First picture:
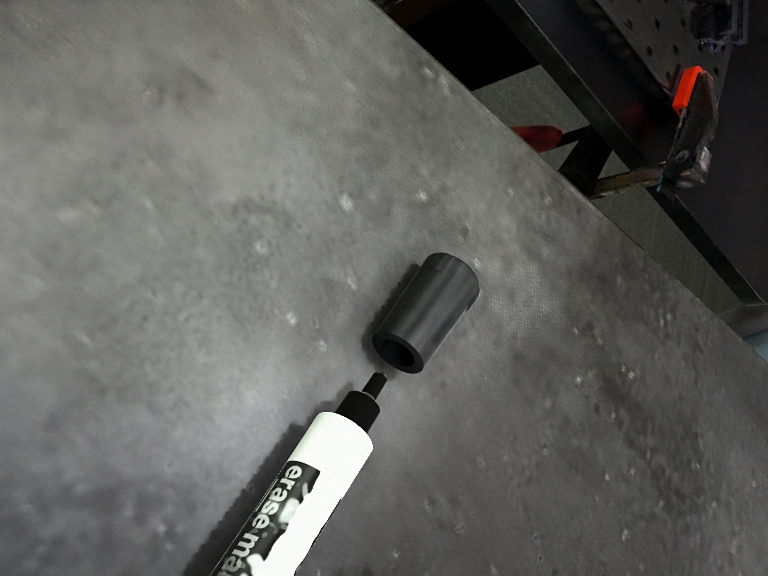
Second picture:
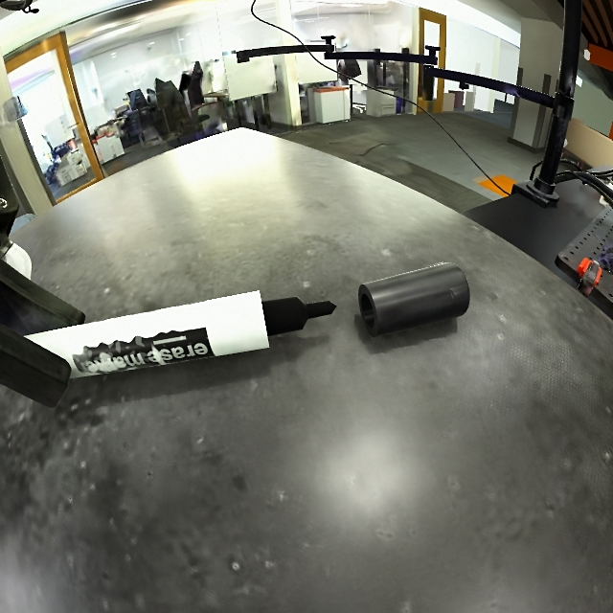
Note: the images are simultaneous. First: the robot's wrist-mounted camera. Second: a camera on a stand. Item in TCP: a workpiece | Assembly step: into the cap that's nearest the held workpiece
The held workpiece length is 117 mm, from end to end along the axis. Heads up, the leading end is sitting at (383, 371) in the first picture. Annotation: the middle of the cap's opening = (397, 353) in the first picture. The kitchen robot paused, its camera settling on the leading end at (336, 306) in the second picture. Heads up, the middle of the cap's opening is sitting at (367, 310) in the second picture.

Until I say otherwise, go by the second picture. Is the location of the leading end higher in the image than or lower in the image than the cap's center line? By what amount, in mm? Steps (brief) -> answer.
Leading end at (336, 306), cap at (367, 310)
Gap along the axis ≈ 9.0 mm
Pushed straight in, it lands at (365, 299)
Its miss has a component of 11.7 px up in the image
Scale that way ≈ 3.4 px/mm
Offset = 11.7 / 3.4 = 3.4 mm
Final answer: higher, 3.4 mm

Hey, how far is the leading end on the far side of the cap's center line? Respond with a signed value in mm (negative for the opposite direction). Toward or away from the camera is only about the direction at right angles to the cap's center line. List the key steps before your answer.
The second picture: leading end at (336, 306), cap at (367, 310)
The first picture: leading end at (383, 371), cap at (397, 353)
Let g be the gap along the axis, d the offset away from the second picture's camera, and s the offset downward in the second picture
s ≈ -3.5 mm
In the second picture it looks 8.3 mm out along the axis: 0.96 g + 0.29 d + 0.01 s = 8.3
In the first picture it looks -0.1 mm across the axis (right is positive): -0.95 d + 0.3 s = -0.1
Solving: g = 9.0 mm, d = -1.0 mm
Final answer: -1.0

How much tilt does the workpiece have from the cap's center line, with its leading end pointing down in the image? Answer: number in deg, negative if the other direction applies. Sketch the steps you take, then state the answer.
Leading end at (336, 306)
50 mm back along its center line: (165, 336)
If it were straight, that would be at (170, 344)
The difference has a component of 8.2 px up in the image
At about 3.47 px/mm, that's 8.2 / 3.47 = 2.4 mm
Its back end leans asin(2.4 / 50) = 3° that way, so its leading end points down in the image
Final answer: 3

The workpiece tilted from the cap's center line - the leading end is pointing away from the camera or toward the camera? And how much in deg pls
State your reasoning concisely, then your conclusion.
If it were straight, the workpiece would be seen about 79° from end-on
It's seen about 76° from end-on
Its back end leans 79 - 76 = 3° toward the camera, so its leading end points away from the camera
Final answer: away, 3 deg

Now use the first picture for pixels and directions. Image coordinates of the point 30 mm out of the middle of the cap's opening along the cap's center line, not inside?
(337, 438)

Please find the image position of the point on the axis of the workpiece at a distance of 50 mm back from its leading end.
(280, 532)

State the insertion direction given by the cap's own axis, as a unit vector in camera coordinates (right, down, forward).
[0.51, -0.68, 0.53]

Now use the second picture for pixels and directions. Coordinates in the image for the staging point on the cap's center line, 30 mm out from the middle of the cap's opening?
(267, 334)

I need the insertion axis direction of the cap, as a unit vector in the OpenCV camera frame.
[0.97, -0.22, 0.10]

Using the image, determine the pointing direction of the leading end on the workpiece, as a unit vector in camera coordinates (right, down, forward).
[0.97, -0.17, 0.15]

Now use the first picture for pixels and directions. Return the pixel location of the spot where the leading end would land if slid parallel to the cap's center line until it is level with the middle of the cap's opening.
(401, 347)

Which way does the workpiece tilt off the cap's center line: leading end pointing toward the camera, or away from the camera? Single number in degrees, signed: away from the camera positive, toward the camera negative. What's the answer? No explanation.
4
